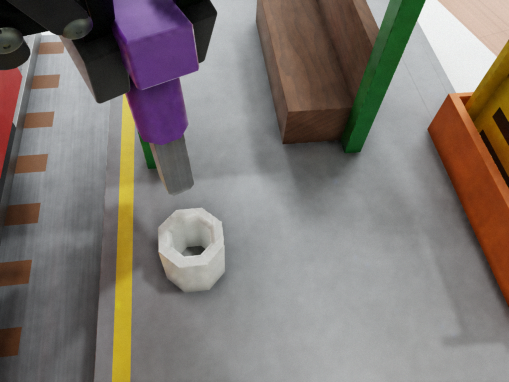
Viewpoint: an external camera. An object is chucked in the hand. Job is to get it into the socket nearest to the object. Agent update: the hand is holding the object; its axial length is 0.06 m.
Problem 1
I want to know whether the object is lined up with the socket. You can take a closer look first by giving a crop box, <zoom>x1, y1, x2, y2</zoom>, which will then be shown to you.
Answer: <zoom>70, 70, 280, 280</zoom>
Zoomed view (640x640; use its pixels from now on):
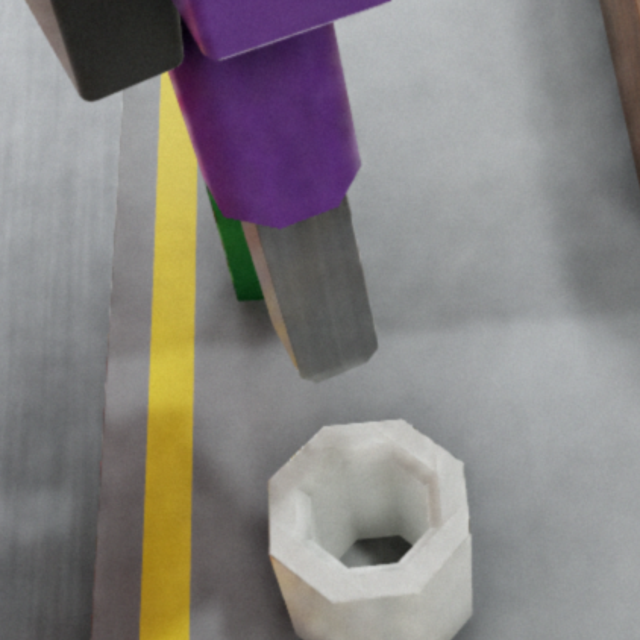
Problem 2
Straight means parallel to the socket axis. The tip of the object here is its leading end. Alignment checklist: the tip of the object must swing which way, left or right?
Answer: left
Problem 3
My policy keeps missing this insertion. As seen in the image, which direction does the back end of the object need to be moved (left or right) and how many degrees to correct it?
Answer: Right, 3 degrees
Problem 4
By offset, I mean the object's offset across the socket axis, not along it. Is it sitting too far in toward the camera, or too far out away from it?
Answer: Too far out away from it
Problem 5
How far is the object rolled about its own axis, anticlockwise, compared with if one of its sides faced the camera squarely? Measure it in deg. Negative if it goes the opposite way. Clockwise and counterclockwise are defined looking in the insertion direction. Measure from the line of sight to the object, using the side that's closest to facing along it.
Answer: 11
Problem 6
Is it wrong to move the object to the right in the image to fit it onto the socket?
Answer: No
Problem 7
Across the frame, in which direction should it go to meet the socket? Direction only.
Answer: right
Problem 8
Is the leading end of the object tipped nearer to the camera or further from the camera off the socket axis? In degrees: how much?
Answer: nearer, 6°
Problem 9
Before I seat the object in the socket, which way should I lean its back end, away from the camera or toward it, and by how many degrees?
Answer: Toward the camera, by 6 degrees.
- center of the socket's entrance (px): x=368, y=506
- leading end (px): x=331, y=354
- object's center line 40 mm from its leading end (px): x=241, y=14
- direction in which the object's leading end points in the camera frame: [0.02, 0.61, 0.79]
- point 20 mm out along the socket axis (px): x=353, y=416
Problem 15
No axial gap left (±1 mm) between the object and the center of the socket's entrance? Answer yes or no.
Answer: no
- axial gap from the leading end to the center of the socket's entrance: 24.4 mm
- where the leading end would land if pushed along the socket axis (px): x=352, y=471
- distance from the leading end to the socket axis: 4.9 mm
